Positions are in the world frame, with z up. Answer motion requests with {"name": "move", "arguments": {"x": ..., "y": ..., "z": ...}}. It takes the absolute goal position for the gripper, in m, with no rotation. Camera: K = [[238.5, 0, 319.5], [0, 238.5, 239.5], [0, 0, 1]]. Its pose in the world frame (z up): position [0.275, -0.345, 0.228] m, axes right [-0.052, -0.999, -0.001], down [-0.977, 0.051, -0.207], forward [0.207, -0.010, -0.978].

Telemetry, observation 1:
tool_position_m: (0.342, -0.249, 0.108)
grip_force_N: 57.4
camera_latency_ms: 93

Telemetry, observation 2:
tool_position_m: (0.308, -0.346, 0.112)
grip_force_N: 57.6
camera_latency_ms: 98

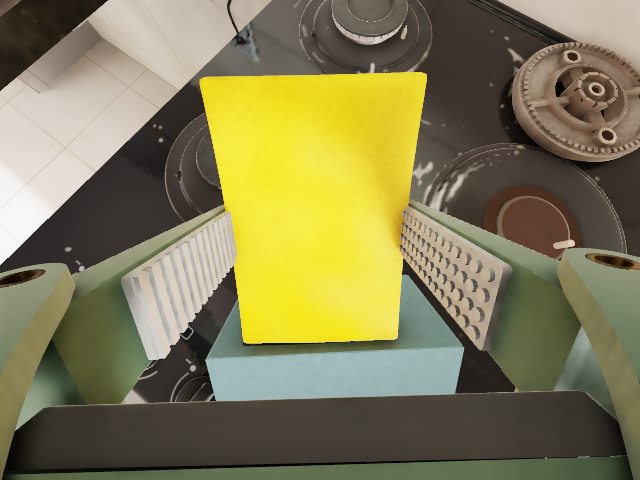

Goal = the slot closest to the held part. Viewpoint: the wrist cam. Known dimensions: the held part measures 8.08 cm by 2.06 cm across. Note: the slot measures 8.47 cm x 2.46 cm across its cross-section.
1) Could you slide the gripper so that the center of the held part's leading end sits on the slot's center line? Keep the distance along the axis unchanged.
{"name": "move", "arguments": {"x": 0.311, "y": -0.346, "z": 0.107}}
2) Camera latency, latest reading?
98 ms
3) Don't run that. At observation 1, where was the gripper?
(0.342, -0.249, 0.108)
